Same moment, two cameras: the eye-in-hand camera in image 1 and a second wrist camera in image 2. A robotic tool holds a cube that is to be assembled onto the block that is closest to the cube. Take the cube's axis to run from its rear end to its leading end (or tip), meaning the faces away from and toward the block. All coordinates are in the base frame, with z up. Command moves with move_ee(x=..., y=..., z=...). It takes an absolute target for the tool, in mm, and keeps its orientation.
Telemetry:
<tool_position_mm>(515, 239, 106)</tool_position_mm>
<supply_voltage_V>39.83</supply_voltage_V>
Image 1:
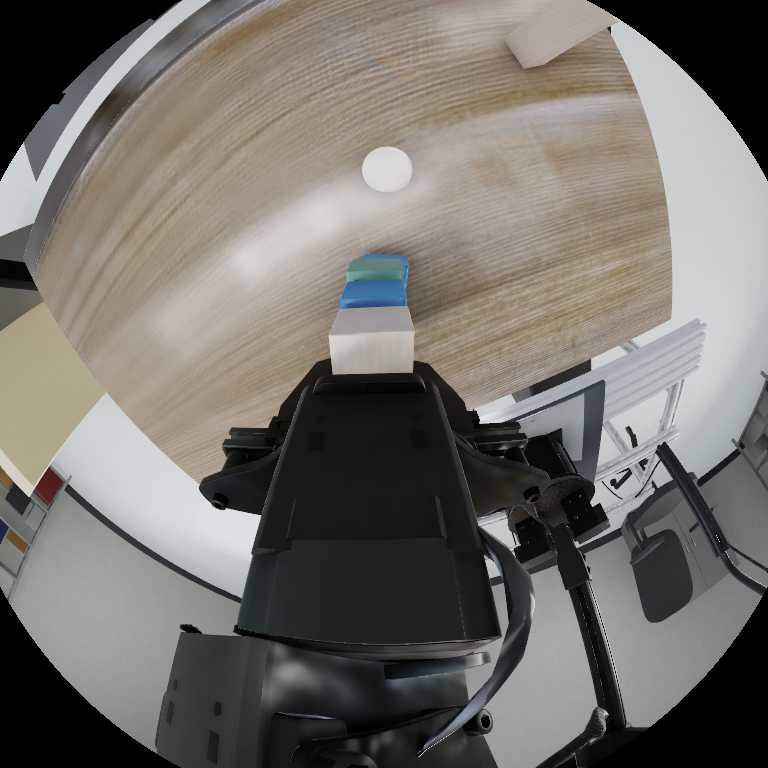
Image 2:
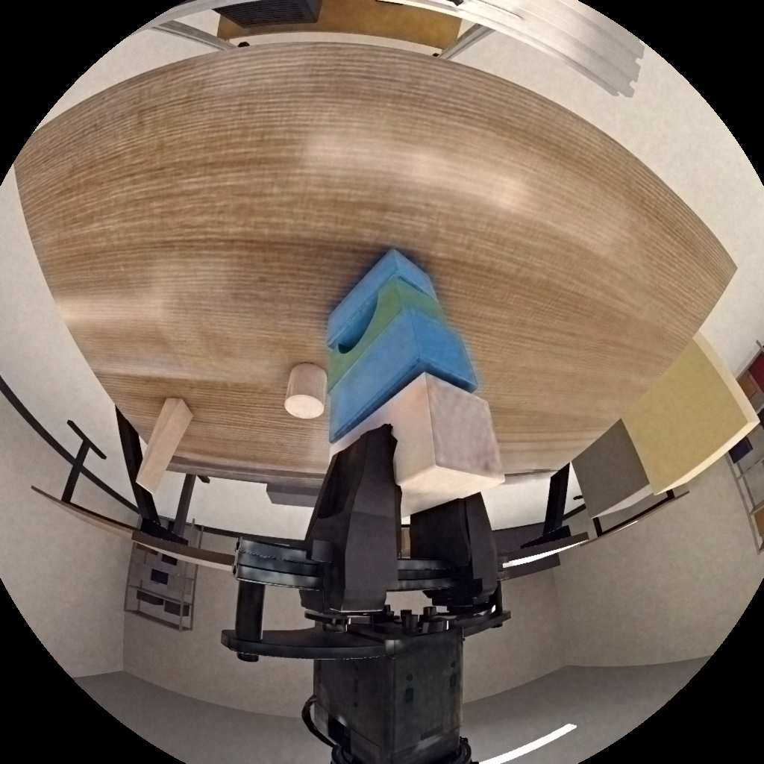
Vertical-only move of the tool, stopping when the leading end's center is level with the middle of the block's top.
move_ee(x=515, y=239, z=101)
